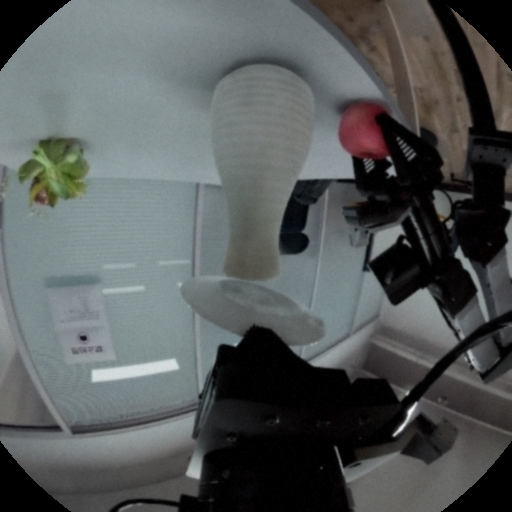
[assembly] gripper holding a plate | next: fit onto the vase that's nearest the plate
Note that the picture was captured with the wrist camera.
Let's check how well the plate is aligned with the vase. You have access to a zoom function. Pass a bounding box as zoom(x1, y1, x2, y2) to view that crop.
zoom(190, 260, 320, 390)
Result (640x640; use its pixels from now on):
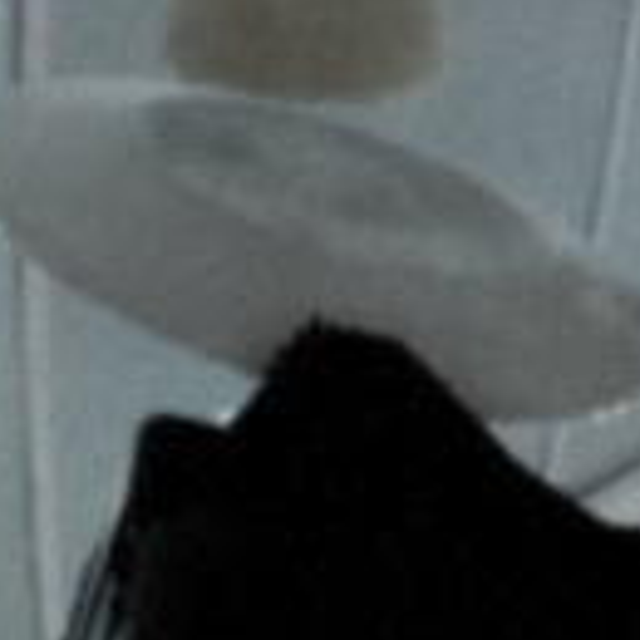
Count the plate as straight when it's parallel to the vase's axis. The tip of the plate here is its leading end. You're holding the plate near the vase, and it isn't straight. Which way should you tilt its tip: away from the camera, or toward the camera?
toward
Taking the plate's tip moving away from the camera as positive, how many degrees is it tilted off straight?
5°
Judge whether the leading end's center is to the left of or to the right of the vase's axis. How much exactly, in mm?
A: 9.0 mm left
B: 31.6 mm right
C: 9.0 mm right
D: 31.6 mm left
C
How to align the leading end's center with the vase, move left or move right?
Left
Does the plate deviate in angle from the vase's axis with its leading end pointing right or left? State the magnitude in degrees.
Right, 13 degrees
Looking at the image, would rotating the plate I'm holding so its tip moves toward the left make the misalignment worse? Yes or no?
No
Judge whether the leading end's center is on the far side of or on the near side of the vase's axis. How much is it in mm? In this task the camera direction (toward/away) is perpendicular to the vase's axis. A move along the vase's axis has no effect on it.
Unclear from this view: somewhere between 8.0 mm to the near side and 8.0 mm to the far side. I'd look again from closer, or from another side.
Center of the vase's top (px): (302, 57)
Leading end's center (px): (337, 174)
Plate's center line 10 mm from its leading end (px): (323, 217)
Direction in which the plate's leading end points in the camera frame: [0.30, -0.95, -0.11]
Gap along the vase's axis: 24.6 mm
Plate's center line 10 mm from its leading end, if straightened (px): (334, 218)
